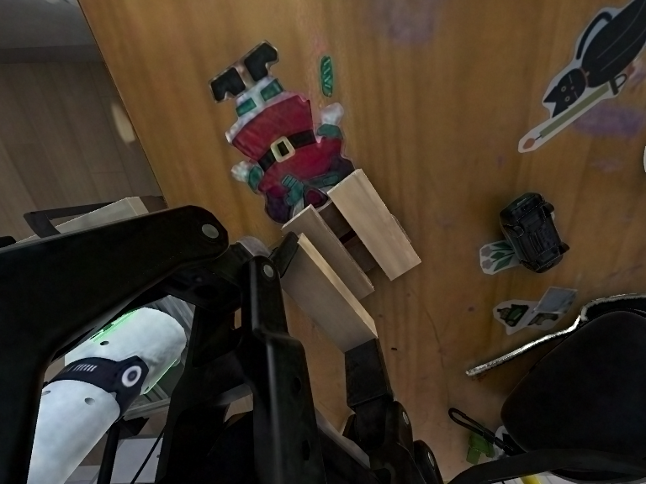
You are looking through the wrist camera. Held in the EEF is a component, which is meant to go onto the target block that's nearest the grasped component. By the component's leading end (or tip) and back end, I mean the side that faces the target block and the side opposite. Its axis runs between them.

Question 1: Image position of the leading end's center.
(325, 289)
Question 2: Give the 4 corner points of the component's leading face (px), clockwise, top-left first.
(270, 254), (302, 232), (373, 320), (343, 335)
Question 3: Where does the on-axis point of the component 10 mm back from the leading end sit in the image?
(324, 299)
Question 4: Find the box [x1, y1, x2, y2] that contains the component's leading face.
[270, 232, 373, 335]
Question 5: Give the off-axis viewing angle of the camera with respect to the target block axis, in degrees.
25
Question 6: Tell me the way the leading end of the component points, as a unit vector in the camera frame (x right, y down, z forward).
[0.06, -0.37, 0.93]
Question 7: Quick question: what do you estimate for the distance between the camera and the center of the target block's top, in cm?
13.3 cm
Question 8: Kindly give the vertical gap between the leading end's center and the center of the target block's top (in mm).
15.4
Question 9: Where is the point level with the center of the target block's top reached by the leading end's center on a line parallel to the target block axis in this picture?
(324, 277)
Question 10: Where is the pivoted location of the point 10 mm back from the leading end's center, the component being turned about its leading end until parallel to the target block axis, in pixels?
(325, 299)
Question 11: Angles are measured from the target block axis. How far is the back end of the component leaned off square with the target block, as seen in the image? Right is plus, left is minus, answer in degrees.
-4°
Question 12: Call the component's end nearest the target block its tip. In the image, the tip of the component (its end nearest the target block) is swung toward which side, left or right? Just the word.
right
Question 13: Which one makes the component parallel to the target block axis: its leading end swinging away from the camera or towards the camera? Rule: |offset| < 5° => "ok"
ok
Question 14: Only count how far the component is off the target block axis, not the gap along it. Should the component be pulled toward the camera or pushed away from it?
pulled
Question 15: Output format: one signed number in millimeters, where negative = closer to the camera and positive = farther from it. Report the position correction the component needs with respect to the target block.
-11.1
